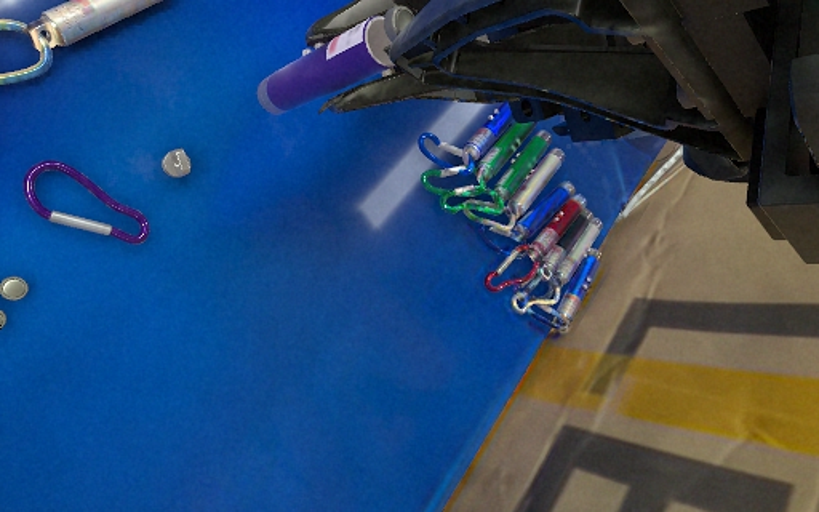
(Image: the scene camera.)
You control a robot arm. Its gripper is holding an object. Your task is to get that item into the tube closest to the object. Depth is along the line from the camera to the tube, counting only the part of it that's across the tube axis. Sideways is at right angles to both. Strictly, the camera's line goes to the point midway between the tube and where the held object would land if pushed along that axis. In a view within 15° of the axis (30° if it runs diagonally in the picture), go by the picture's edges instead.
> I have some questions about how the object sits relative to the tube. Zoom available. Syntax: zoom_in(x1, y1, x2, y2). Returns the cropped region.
zoom_in(300, 0, 460, 160)
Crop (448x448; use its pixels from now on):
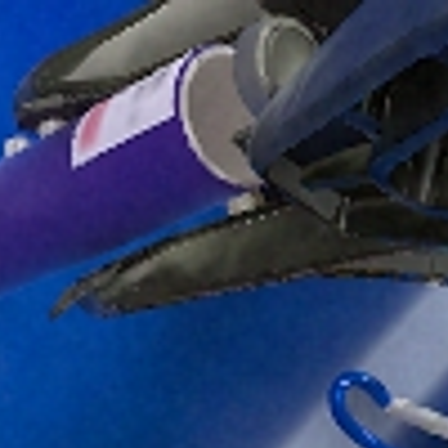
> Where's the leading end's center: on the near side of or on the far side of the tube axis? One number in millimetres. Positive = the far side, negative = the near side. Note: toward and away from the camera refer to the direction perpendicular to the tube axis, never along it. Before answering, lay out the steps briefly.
Leading end at (268, 77), tube at (235, 117)
Gap along the axis ≈ 6.7 mm
Pushed straight in, it lands at (221, 103)
Its miss has a component of 6.1 px to the near side
Scale that way ≈ 8.43 px/mm
Offset = 6.1 / 8.43 = 0.7 mm
Final answer: -0.7
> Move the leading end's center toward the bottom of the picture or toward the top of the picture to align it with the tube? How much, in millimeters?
1.6 mm down
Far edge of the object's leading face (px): (298, 61)
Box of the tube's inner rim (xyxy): [185, 55, 282, 177]
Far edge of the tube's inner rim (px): (274, 96)
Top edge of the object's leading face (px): (247, 25)
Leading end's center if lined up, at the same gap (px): (281, 92)
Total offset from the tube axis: 1.7 mm
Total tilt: 6 degrees
